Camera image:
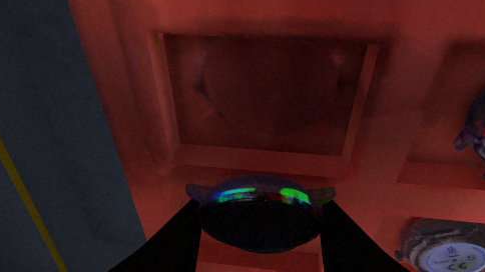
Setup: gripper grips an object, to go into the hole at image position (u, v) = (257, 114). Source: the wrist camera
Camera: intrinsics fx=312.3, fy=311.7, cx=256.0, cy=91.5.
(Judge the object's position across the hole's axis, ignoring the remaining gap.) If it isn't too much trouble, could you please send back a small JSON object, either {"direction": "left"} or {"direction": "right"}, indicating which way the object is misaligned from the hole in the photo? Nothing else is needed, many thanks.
{"direction": "right"}

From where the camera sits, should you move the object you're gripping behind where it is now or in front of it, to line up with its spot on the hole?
In front

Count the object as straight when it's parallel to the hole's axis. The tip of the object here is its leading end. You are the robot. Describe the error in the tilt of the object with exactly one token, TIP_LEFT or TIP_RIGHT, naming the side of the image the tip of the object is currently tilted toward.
TIP_LEFT

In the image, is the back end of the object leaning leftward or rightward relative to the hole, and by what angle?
Rightward, 4°

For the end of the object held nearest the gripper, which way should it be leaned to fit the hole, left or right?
left

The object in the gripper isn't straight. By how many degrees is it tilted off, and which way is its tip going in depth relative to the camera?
9°, tip toward the camera
